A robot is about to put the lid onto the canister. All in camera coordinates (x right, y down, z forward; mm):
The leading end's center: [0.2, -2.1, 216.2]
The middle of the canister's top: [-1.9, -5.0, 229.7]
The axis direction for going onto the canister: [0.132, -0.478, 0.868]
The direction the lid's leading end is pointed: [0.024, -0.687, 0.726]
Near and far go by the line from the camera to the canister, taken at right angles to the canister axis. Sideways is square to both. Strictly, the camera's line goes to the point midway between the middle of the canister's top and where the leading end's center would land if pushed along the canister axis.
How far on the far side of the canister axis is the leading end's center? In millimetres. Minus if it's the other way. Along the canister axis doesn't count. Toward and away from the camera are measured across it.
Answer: -4.8
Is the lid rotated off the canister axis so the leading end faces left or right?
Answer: Left
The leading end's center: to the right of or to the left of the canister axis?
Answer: Right
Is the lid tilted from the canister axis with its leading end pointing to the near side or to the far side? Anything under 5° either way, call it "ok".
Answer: Near side
